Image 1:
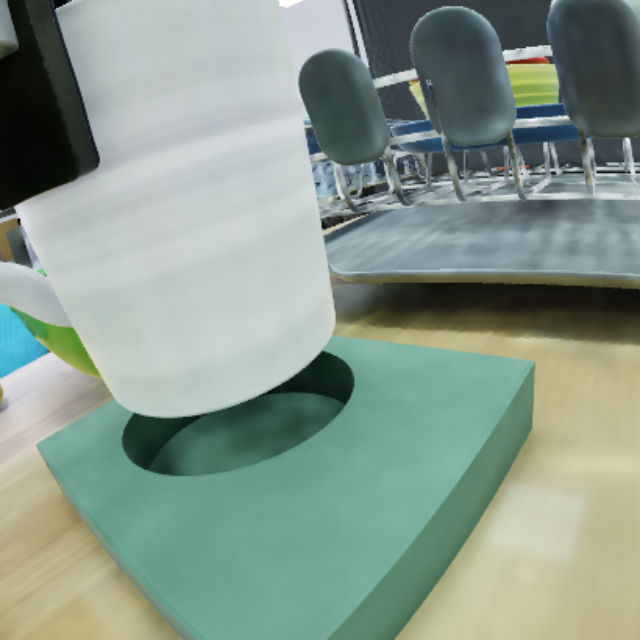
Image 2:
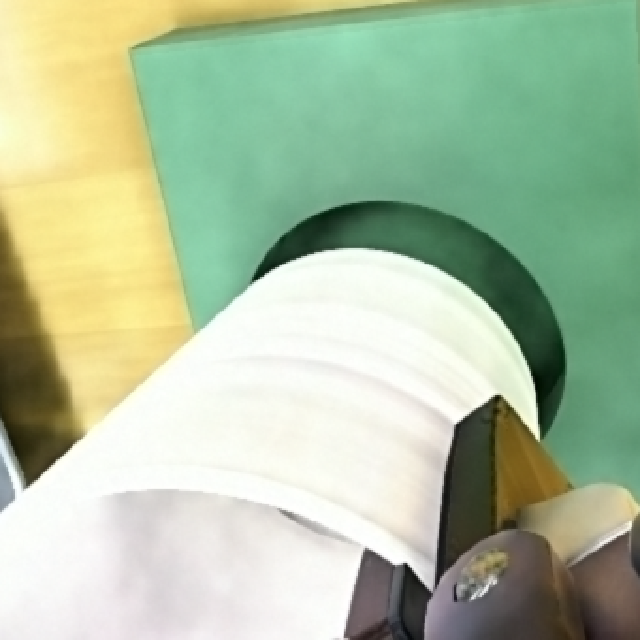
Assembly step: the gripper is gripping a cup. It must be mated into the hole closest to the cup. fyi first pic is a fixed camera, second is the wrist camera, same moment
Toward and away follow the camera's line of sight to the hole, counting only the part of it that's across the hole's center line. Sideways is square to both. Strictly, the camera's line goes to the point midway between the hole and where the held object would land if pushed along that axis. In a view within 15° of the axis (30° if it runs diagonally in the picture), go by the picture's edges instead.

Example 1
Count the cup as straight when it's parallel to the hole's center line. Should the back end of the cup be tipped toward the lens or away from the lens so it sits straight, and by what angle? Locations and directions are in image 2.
Away from the lens, 7°
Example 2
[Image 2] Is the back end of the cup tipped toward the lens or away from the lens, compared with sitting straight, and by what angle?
Toward the lens, 7°
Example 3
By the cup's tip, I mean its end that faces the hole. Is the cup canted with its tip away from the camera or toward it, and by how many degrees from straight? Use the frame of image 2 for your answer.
Tip away from the camera, 7°
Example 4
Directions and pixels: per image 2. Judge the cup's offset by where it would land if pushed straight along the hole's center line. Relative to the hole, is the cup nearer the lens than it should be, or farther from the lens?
Farther
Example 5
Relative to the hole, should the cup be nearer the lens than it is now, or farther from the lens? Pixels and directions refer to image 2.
Nearer
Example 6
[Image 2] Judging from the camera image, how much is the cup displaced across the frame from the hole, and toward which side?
1 mm toward the left
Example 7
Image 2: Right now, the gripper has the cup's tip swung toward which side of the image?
Left
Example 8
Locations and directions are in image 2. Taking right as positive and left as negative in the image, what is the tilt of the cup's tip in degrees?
-2°
